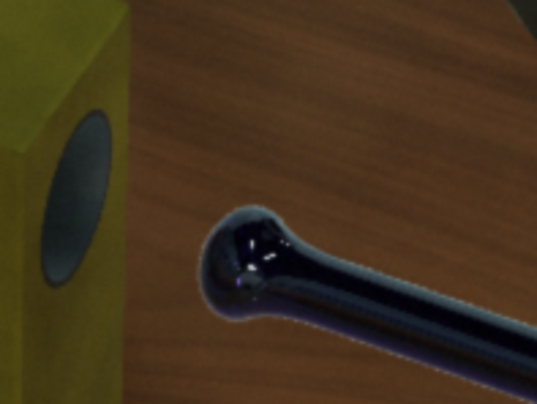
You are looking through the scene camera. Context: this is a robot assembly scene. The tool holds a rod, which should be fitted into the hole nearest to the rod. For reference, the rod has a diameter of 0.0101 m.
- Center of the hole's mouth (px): (76, 199)
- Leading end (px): (205, 249)
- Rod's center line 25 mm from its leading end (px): (472, 343)
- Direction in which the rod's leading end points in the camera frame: [-0.90, -0.32, 0.30]
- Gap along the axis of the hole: 11.0 mm
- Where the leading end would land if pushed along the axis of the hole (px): (87, 218)
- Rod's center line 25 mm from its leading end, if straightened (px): (477, 321)
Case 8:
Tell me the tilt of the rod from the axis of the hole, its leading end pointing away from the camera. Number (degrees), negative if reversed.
-1
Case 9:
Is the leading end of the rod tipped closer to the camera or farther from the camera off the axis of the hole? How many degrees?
Closer, 1 degree
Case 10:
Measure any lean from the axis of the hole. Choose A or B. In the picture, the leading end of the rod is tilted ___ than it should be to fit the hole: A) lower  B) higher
B
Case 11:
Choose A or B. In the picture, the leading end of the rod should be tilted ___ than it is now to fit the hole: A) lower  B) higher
A
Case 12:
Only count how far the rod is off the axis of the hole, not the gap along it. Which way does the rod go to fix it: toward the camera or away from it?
Toward the camera, 4.4 mm.
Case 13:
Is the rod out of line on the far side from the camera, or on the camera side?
On the far side from the camera, 4.4 mm.
